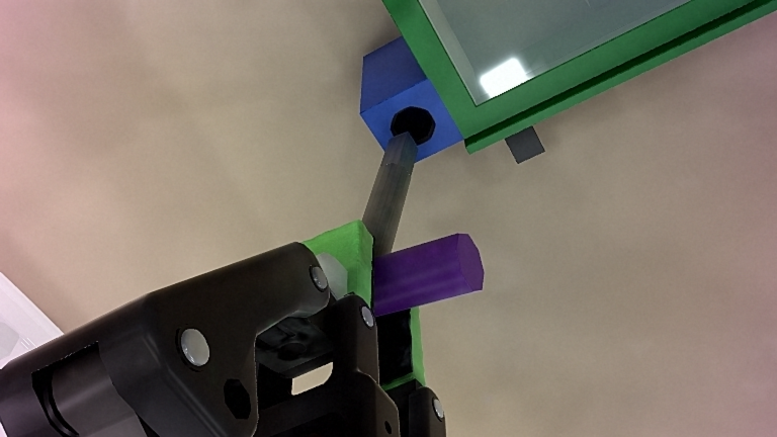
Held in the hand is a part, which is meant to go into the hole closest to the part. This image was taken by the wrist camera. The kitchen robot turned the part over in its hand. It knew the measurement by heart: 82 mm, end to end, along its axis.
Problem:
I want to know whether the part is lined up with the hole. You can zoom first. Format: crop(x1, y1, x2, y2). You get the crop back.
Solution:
crop(350, 90, 470, 210)
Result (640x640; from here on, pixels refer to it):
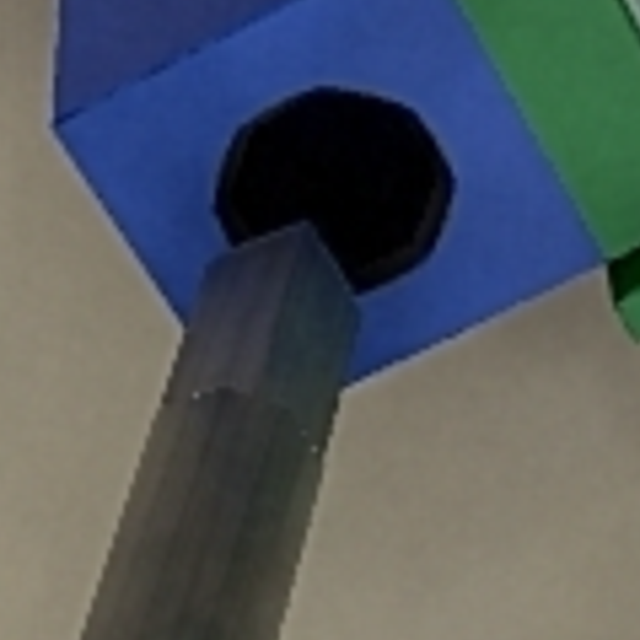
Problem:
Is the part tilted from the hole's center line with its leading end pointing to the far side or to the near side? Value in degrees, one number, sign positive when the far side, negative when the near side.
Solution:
-4
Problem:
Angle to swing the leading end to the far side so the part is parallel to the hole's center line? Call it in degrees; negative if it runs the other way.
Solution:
+4
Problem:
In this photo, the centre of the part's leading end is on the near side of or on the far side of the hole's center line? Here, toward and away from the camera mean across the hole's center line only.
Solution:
far side
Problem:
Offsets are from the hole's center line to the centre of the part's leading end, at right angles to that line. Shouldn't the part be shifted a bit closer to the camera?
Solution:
Yes
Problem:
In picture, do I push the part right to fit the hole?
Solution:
Yes
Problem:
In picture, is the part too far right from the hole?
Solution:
No
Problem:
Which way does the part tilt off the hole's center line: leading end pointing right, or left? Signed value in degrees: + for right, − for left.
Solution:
+11
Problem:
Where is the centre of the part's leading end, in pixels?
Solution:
(291, 267)
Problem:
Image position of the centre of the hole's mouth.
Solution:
(334, 194)
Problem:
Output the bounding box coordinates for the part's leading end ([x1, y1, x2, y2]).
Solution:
[221, 208, 361, 323]
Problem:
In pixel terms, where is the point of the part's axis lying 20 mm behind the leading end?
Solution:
(237, 446)
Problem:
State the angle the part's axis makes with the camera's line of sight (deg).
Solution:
36
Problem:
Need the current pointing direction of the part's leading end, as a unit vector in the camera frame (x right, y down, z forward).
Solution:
[0.19, -0.65, 0.74]
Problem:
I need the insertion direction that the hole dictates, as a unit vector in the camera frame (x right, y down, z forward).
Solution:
[0.00, -0.60, 0.80]
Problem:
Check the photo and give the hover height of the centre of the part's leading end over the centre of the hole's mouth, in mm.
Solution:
3.9
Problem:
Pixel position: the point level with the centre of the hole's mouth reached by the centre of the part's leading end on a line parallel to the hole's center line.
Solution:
(290, 237)
